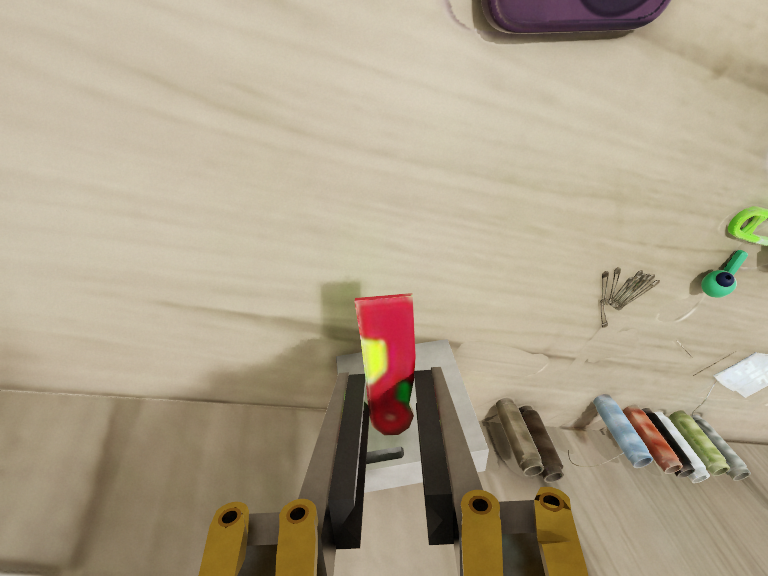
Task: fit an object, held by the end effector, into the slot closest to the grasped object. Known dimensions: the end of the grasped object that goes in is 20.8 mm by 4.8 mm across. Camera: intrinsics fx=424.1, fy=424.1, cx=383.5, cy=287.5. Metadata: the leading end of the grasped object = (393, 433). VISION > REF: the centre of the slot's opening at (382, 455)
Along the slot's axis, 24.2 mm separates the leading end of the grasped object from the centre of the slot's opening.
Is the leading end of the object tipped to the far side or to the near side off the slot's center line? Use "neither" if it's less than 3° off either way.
Near side

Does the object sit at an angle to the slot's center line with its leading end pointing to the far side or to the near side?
Near side

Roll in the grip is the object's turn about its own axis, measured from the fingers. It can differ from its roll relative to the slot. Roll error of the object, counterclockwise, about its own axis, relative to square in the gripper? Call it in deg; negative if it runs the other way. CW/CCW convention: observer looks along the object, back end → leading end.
6

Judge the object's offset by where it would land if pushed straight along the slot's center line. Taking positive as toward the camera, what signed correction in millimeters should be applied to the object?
-3.3 mm

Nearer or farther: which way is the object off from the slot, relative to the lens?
Nearer

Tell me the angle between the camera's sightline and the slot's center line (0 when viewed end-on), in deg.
29

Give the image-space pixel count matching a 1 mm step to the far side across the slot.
1.8

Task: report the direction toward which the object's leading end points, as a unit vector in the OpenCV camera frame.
[0.07, 0.91, 0.41]

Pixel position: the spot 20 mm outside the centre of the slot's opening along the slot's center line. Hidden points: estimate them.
(379, 433)

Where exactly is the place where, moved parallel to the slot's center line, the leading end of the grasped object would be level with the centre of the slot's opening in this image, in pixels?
(395, 460)
